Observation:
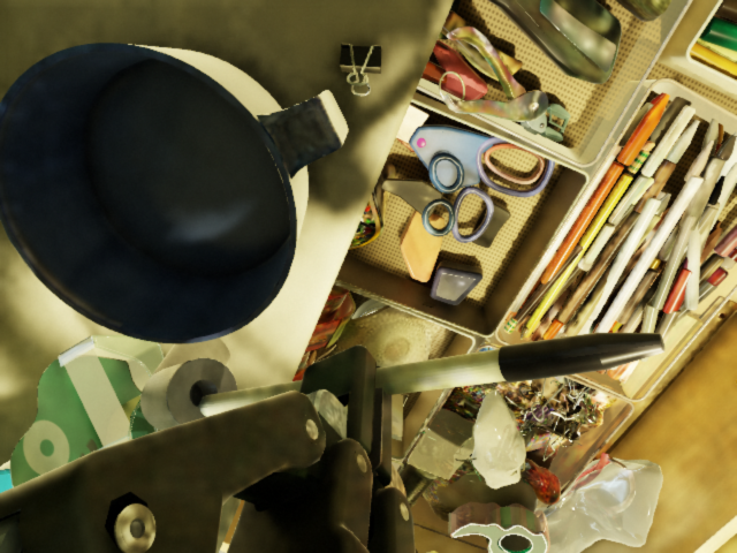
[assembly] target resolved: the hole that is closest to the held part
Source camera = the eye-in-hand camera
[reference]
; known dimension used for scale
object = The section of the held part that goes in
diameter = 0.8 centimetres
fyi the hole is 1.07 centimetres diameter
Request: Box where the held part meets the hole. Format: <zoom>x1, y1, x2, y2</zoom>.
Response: <zoom>130, 340, 250, 460</zoom>
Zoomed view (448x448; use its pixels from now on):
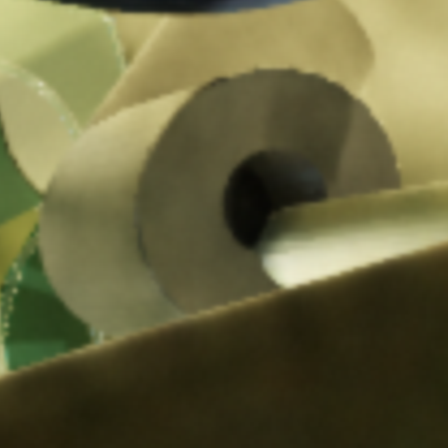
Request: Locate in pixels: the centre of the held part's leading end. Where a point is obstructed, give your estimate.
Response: [292, 247]
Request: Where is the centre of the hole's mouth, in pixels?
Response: [275, 201]
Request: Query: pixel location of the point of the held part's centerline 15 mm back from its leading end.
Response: [390, 233]
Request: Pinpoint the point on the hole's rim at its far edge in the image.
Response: [327, 193]
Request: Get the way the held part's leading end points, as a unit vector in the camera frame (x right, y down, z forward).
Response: [-0.80, 0.23, 0.56]
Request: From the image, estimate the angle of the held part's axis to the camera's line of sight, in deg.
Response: 37°
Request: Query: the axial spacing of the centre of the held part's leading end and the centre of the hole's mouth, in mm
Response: 3.5 mm
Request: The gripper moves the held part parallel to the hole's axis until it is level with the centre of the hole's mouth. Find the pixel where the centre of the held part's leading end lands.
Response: [280, 248]
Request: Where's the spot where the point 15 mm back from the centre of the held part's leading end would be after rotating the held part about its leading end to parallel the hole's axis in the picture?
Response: [347, 240]
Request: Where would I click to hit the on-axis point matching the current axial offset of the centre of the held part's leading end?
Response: [287, 199]
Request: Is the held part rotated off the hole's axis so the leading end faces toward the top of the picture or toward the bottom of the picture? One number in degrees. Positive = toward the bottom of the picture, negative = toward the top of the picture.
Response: 0
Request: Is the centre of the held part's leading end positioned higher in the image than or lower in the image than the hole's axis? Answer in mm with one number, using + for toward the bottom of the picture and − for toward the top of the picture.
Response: 4.7
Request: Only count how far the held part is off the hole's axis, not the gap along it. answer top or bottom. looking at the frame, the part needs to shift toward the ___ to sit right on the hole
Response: top
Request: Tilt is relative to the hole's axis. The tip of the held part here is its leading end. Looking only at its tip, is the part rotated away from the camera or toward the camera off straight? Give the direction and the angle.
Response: Toward the camera, 18°
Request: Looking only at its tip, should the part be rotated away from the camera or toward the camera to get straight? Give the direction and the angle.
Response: Away from the camera, 18°
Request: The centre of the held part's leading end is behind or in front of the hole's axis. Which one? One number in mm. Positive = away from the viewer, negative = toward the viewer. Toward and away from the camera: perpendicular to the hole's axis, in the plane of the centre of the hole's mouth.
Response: 0.0
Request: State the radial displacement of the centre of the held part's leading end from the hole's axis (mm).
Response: 4.7 mm
